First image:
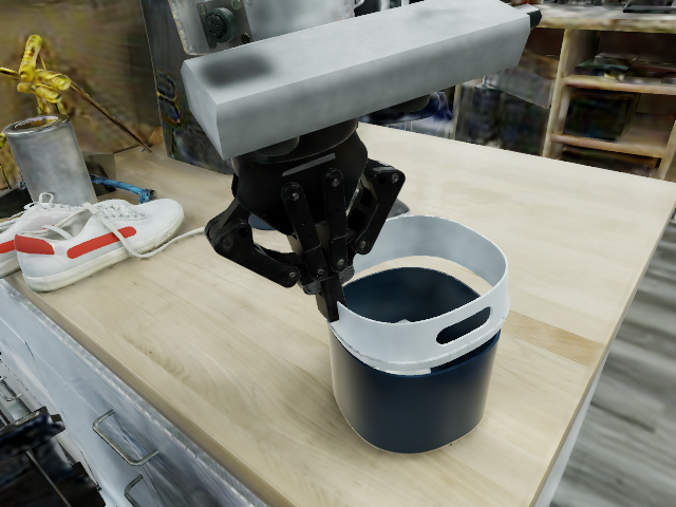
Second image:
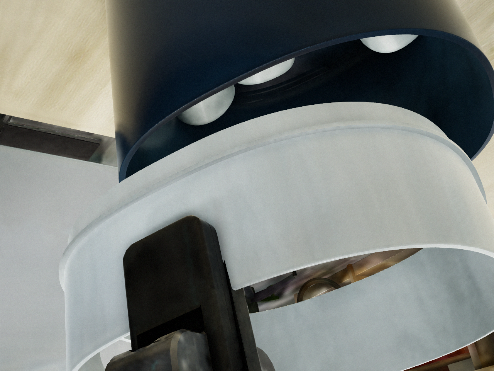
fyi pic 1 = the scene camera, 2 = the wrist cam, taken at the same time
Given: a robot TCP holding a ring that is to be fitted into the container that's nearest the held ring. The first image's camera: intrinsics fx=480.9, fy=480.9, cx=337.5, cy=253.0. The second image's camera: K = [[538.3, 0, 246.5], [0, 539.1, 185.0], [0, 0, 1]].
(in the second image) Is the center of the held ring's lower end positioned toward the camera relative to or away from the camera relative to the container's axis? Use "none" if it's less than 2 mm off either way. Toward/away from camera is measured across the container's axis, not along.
toward
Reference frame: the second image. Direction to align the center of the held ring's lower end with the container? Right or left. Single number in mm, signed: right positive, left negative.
19.7
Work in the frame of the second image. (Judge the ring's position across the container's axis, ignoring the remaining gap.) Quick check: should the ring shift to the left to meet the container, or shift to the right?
It should shift to the right.
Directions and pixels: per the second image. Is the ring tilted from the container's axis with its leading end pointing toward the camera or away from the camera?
away
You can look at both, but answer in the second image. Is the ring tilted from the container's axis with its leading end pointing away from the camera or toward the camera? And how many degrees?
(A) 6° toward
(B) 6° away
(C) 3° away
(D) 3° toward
B
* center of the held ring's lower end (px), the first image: (411, 304)
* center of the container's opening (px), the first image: (410, 313)
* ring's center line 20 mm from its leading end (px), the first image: (409, 283)
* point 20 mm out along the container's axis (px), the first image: (411, 294)
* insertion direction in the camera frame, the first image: [0.04, 0.85, 0.53]
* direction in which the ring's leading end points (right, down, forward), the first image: [0.14, 0.84, 0.53]
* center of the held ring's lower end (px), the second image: (277, 239)
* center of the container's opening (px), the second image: (314, 169)
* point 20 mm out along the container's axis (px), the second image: (329, 216)
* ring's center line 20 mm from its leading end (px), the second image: (290, 293)
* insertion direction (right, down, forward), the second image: [-0.20, -0.87, 0.45]
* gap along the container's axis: 25.9 mm
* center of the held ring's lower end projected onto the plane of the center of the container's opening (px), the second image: (261, 175)
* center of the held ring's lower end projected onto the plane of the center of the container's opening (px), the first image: (410, 330)
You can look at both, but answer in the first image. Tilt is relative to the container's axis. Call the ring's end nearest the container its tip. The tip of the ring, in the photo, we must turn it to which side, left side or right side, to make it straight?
left
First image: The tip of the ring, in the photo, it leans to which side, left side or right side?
right
